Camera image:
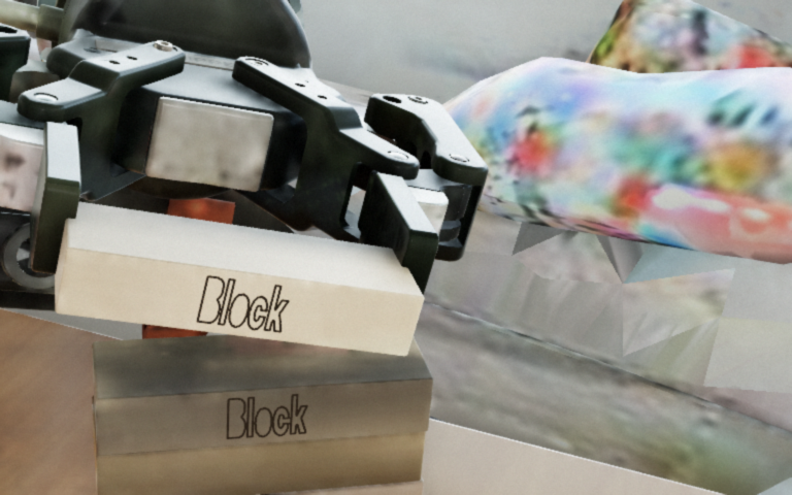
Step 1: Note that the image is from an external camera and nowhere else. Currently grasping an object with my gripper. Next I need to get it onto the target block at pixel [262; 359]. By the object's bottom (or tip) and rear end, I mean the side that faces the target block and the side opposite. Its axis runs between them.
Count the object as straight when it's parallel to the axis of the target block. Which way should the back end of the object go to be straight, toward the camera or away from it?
Toward the camera, by 4°.

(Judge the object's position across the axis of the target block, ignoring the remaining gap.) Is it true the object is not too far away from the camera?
Yes

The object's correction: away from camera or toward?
Away from the camera.

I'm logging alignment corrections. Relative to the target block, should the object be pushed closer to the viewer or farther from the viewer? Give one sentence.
It should be pushed farther from the viewer.

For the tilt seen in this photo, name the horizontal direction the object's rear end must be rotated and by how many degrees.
Left, 11°

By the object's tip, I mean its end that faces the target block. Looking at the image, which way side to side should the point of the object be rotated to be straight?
Right

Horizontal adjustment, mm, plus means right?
7.1 mm
